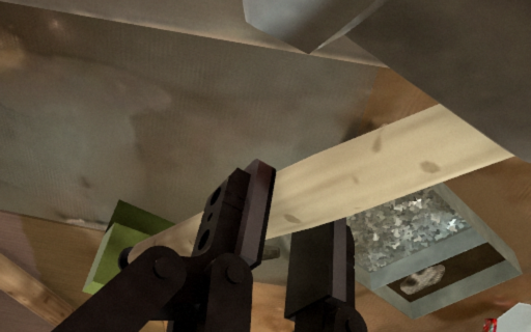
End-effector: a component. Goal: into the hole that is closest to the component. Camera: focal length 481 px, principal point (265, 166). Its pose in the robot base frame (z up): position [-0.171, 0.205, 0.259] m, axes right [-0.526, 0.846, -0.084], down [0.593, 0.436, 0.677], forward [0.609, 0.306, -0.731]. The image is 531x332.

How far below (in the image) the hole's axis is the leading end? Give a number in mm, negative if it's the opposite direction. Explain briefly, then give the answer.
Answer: Leading end at (139, 259), hole at (136, 262)
Gap along the axis ≈ 14.8 mm
Pushed straight in, it lands at (133, 264)
Its miss has a component of 1.8 px down in the image
Scale that way ≈ 1.45 px/mm
Offset = 1.8 / 1.45 = 1.2 mm
Answer: +1.2
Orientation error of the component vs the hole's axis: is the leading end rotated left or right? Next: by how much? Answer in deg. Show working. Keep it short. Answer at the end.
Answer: Leading end at (139, 259)
50 mm back along its center line: (161, 250)
If it were straight, that would be at (162, 240)
The difference has a component of 0.3 px left
At about 1.7 px/mm, that's 0.3 / 1.7 = 0.2 mm
Its back end leans asin(0.2 / 50) = 0° that way
Answer: 0°
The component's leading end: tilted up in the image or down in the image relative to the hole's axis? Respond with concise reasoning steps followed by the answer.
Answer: Leading end at (139, 259)
50 mm back along its center line: (161, 250)
If it were straight, that would be at (162, 240)
The difference has a component of 9.8 px down in the image
At about 1.7 px/mm, that's 9.8 / 1.7 = 5.8 mm
Its back end leans asin(5.8 / 50) = 7° that way, so its leading end points up in the image
Answer: up
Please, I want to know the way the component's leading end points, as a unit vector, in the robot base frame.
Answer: [0.92, -0.03, -0.40]
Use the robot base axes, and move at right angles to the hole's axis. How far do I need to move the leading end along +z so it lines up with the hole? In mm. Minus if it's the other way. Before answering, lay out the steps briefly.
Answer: Move right ≈ 1.8 mm, along [-0.08, 0.96, -0.25]
Move down in the image ≈ -1.2 mm, along [0.28, 0.27, 0.92]
z: 1.8 × -0.25 + -1.2 × 0.92 = -1.6 mm
Answer: -1.6
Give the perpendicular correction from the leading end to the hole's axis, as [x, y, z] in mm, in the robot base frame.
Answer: [-0.5, 1.4, -1.6]
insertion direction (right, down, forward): [-0.48, 0.37, 0.80]
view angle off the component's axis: 15°
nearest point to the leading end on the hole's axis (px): (142, 257)
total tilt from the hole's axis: 7°
